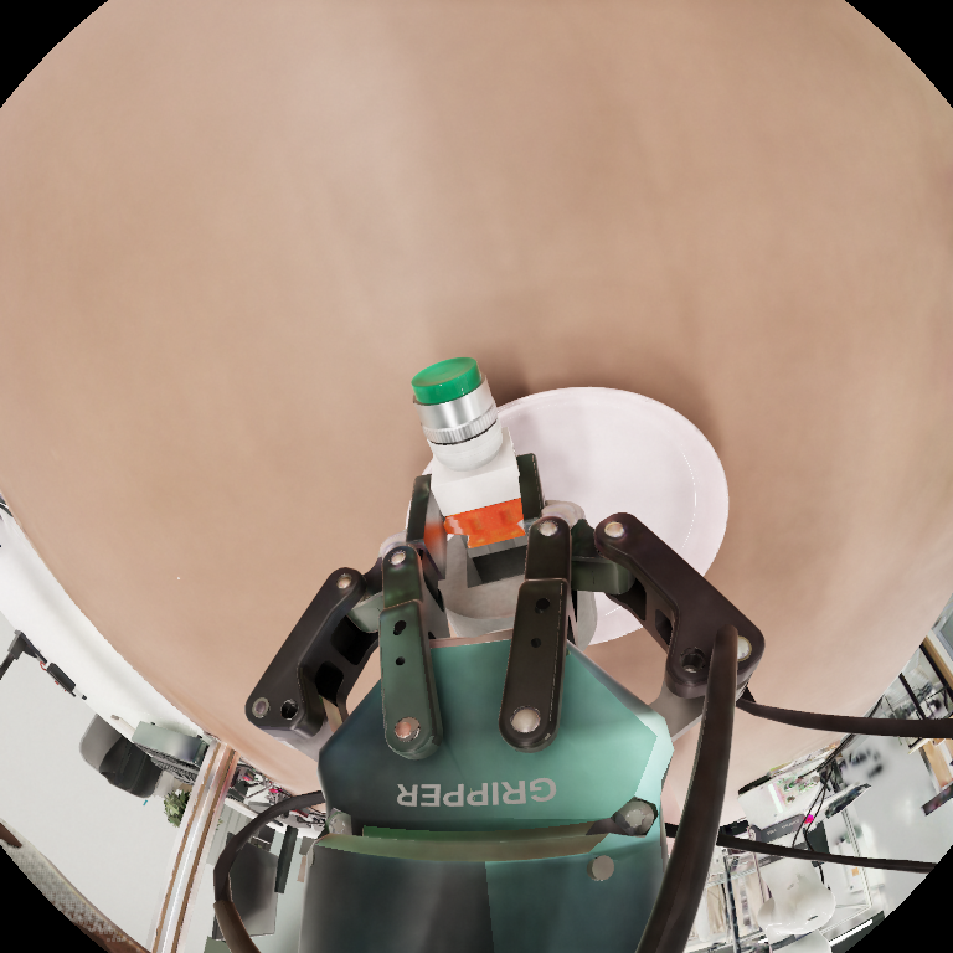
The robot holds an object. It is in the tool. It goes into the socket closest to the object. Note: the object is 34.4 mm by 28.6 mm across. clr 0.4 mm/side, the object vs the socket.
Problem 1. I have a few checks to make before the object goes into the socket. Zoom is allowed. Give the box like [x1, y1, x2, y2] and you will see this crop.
[350, 310, 680, 640]
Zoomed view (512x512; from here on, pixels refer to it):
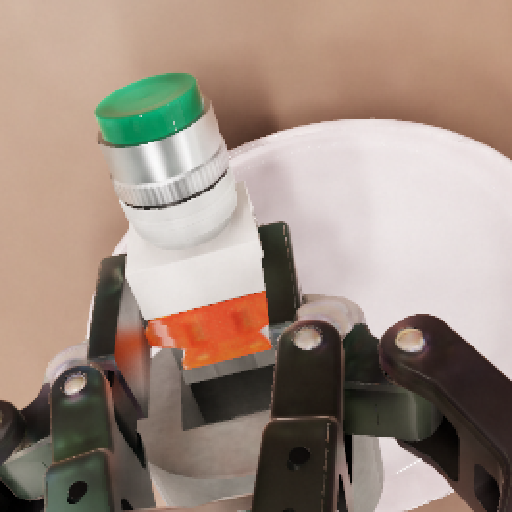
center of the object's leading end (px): (236, 360)
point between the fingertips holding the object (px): (207, 271)
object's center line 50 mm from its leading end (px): (186, 215)
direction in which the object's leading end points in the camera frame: [0.27, 0.78, 0.56]
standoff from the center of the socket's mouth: 3.5 mm
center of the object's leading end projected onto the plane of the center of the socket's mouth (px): (239, 369)
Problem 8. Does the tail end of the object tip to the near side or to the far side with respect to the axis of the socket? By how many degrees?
near side, 6 degrees
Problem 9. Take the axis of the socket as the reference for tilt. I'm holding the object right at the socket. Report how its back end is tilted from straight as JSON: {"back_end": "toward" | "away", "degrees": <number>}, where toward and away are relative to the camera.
{"back_end": "toward", "degrees": 6}
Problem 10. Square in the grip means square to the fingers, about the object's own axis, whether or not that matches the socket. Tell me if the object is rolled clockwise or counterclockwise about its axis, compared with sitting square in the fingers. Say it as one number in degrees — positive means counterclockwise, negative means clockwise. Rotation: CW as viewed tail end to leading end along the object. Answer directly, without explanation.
3
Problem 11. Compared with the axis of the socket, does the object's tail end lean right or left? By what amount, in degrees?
0 degrees
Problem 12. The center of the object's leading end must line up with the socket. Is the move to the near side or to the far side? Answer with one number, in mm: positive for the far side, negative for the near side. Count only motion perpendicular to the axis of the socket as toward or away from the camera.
-4.8
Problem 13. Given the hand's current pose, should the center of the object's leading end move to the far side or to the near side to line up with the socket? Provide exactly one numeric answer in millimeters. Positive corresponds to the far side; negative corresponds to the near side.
-4.8
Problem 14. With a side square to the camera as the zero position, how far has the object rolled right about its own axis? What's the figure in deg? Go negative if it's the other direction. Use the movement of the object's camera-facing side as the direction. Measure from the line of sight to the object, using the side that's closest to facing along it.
-8
